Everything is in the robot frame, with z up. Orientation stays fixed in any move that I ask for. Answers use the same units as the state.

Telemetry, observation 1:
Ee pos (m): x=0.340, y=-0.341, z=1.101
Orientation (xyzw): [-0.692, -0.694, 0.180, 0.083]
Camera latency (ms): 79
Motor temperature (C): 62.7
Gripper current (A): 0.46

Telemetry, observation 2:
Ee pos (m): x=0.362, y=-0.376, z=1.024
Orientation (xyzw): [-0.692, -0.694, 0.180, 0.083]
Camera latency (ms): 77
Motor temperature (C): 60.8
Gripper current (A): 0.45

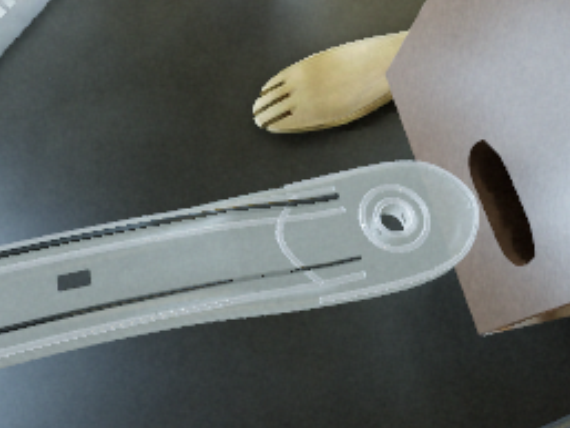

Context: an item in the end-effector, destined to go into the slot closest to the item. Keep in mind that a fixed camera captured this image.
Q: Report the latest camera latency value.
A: 77 ms
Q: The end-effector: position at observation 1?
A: x=0.340, y=-0.341, z=1.101
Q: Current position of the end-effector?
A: x=0.362, y=-0.376, z=1.024
